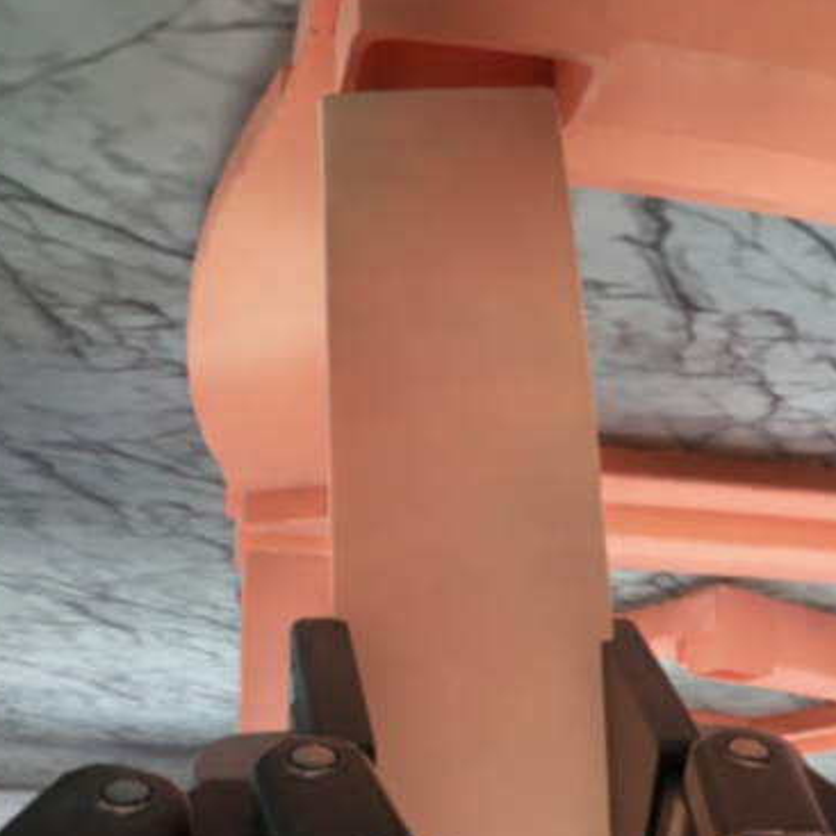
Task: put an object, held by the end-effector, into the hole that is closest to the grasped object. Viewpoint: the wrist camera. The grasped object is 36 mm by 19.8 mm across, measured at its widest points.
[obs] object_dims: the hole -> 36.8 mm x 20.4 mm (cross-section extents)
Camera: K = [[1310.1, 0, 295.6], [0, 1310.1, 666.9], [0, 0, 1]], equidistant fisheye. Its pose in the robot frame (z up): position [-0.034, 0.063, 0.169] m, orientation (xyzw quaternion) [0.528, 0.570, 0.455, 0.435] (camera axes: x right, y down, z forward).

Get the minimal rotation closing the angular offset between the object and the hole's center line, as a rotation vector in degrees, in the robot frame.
[1, 2, 0]
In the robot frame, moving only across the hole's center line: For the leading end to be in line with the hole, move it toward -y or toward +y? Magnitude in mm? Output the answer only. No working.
+y, 5.2 mm
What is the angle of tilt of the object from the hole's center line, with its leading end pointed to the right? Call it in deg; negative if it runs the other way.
-2
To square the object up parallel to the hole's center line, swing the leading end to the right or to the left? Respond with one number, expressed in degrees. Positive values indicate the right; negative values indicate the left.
+2
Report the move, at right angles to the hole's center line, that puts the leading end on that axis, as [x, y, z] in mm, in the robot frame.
[-2.6, 5.2, 0.0]
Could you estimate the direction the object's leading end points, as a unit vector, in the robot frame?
[0.03, -0.03, -1.00]
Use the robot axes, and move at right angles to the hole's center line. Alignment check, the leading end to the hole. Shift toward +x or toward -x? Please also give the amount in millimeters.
-x, 2.6 mm
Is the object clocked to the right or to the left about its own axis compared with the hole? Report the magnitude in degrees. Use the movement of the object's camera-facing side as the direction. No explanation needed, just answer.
Left, 11°
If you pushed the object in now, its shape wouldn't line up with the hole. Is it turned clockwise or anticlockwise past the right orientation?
It's turned anticlockwise past it.
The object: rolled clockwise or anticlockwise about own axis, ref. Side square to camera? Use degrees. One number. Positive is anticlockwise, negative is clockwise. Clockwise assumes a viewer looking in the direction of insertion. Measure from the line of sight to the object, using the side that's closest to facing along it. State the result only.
-3
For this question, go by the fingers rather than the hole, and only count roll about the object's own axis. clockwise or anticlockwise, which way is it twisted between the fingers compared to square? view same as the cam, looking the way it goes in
anticlockwise
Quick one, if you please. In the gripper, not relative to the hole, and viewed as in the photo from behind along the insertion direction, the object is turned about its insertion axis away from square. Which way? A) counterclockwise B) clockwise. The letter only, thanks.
A
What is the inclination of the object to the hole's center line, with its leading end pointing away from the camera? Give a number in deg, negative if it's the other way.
+1
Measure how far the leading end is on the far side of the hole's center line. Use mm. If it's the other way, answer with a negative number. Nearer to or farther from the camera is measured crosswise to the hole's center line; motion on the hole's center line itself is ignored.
+1.5
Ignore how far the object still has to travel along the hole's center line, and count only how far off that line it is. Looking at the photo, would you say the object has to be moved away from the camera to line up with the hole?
No
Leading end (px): (437, 127)
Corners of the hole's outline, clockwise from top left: (365, 35), (601, 63), (565, 135), (346, 112)
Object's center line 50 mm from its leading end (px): (458, 413)
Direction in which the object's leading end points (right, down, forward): [-0.01, -0.97, 0.23]
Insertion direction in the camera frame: [0.02, -0.98, 0.21]
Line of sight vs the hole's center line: 53°
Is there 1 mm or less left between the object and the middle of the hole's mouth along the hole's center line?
No
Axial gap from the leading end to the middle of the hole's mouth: 6.9 mm
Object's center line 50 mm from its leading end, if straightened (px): (447, 417)
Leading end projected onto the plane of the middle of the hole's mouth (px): (436, 93)
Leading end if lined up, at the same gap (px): (473, 121)
